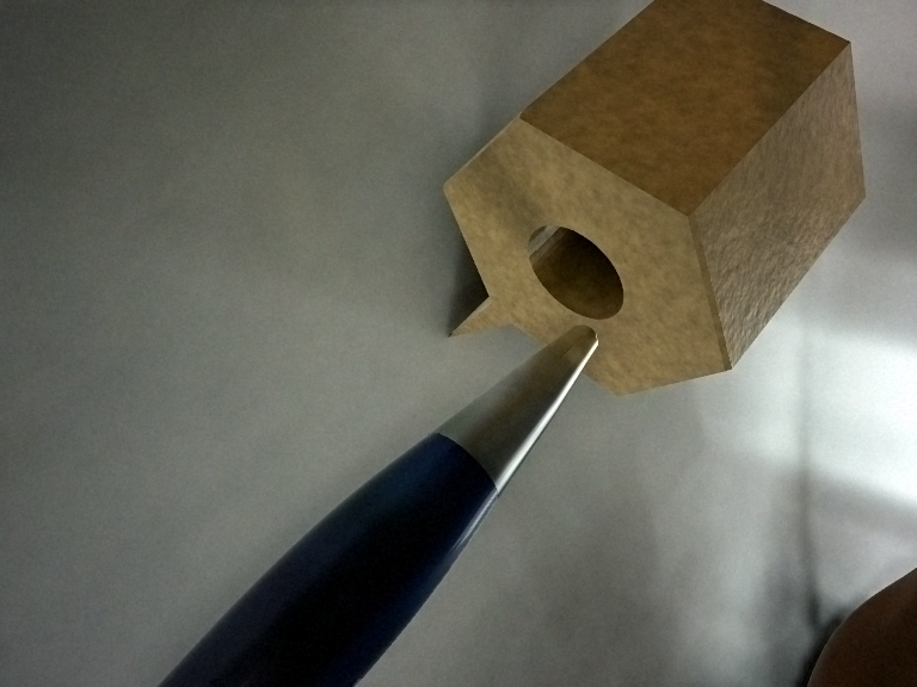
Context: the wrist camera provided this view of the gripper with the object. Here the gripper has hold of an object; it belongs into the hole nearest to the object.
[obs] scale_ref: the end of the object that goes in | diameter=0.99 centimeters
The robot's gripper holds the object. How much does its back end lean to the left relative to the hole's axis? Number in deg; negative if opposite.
1

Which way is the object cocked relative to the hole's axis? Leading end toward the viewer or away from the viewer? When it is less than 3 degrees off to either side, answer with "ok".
ok

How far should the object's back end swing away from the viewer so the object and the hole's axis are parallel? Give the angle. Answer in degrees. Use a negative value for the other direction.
-1

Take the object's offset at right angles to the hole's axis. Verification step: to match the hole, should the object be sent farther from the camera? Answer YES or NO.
NO

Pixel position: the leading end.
[589, 333]

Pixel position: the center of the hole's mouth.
[574, 273]

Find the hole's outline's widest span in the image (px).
116

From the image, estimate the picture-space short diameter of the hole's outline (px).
67

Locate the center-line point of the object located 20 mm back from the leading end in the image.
[451, 474]

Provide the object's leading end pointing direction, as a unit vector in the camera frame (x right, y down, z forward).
[0.67, -0.62, 0.41]

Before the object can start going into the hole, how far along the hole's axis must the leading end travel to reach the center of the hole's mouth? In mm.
2.3 mm

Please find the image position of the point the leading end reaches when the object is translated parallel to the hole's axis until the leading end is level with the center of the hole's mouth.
[602, 319]
